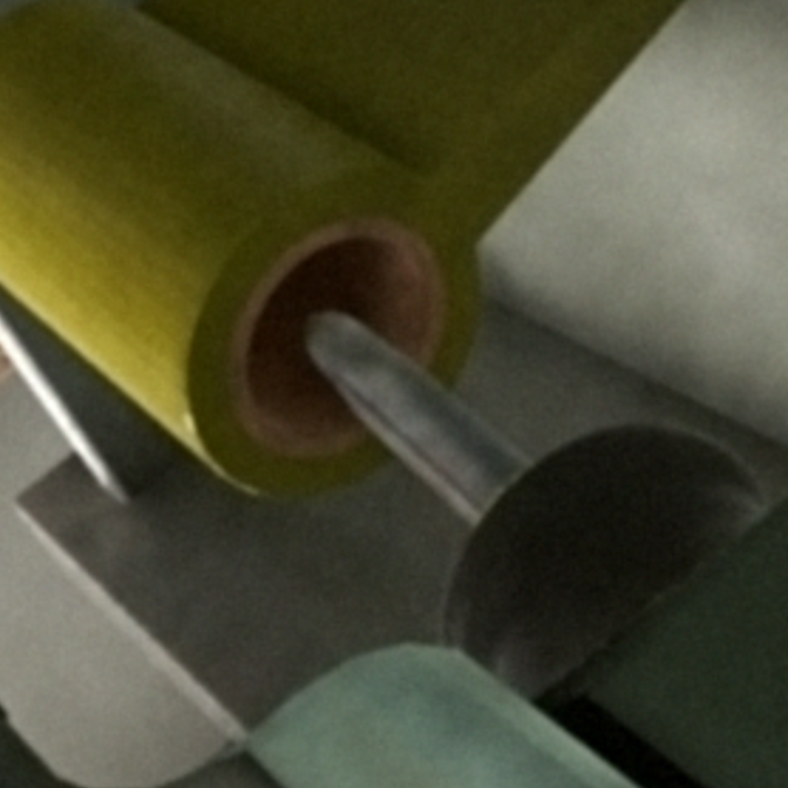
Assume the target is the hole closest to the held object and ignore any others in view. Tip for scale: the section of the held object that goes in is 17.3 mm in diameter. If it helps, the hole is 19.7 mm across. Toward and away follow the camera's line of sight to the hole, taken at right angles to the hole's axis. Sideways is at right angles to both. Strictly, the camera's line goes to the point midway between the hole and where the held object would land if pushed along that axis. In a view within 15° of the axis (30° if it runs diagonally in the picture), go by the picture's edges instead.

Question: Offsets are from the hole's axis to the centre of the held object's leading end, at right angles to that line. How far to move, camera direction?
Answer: 11.7 mm away from the camera.
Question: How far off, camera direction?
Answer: 11.7 mm too close to the camera.
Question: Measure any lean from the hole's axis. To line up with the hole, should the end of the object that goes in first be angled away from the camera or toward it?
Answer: toward
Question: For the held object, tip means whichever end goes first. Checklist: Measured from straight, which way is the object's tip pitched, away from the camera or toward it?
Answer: The tip is pitched 5° away from the camera.
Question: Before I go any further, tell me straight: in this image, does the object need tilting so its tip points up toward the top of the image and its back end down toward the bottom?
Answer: No
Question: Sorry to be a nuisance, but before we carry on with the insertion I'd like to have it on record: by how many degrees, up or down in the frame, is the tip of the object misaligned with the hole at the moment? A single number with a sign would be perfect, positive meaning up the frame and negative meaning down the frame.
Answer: +4°
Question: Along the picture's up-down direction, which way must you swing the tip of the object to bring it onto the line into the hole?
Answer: Downward
